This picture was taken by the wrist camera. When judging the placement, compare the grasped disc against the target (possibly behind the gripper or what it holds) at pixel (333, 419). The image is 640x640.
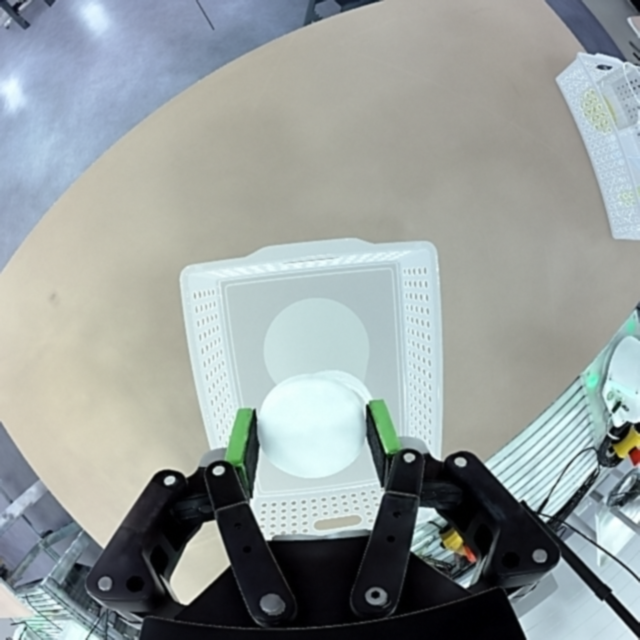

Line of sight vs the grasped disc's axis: 25 degrees
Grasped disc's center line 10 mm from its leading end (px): [312, 430]
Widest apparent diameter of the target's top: 88 px
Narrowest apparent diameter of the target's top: 78 px
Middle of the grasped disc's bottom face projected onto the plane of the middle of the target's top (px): [311, 421]
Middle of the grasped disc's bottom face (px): [311, 422]
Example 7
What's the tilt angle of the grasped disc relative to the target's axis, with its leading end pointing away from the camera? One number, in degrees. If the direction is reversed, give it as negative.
0
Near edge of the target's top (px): [327, 378]
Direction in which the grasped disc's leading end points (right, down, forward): [-0.05, -0.13, 0.99]
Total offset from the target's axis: 11.3 mm
